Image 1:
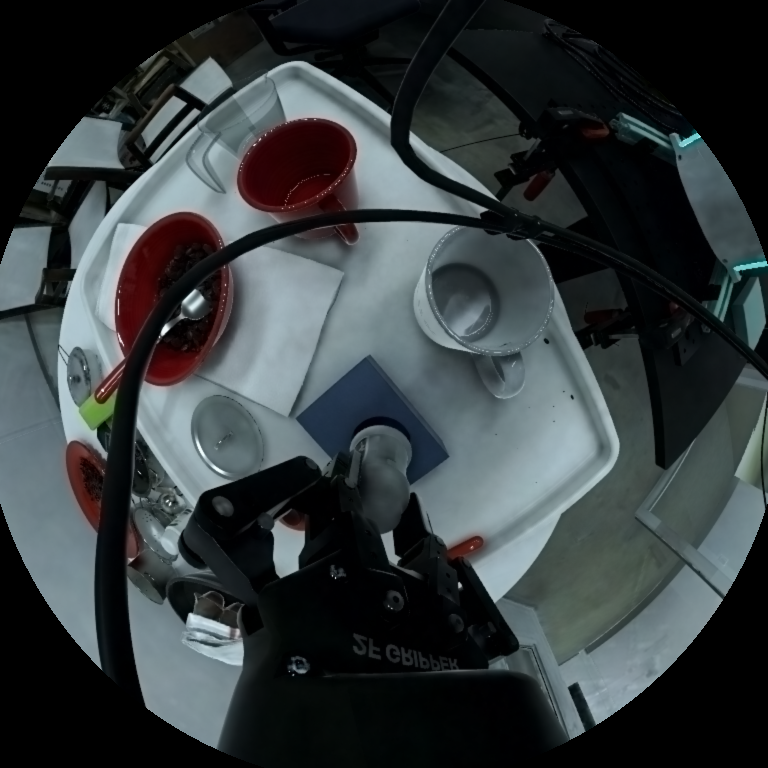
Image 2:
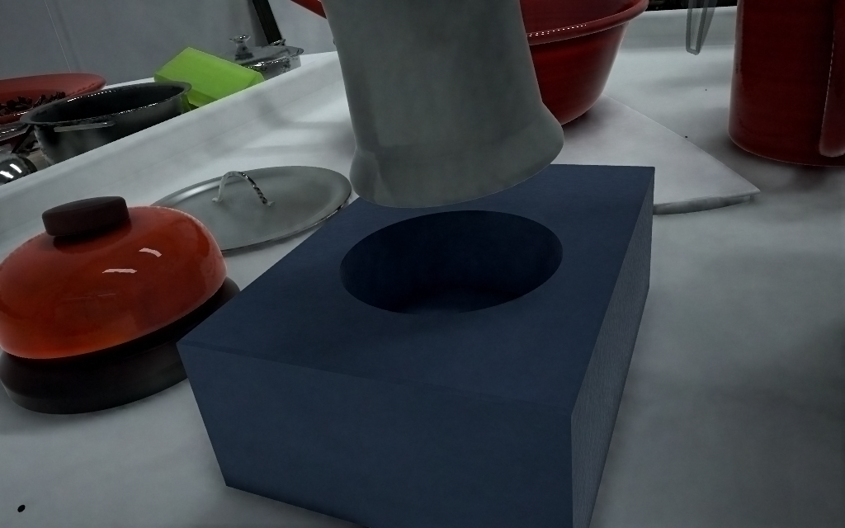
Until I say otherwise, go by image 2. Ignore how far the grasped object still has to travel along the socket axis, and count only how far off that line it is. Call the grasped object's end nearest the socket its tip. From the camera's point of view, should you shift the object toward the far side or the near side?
The near side
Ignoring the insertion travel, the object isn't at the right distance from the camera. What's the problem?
It's too far from the camera.
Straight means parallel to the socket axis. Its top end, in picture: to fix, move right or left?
right
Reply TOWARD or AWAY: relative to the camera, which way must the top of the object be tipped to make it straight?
AWAY
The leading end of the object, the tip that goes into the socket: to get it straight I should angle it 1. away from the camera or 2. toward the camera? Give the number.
2
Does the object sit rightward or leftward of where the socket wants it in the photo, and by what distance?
Rightward, 3.5 mm
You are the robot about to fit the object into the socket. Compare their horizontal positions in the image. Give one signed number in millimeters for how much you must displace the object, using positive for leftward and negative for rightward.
+3.5 mm
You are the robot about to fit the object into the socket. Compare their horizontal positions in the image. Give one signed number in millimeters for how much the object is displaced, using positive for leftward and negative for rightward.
-3.5 mm
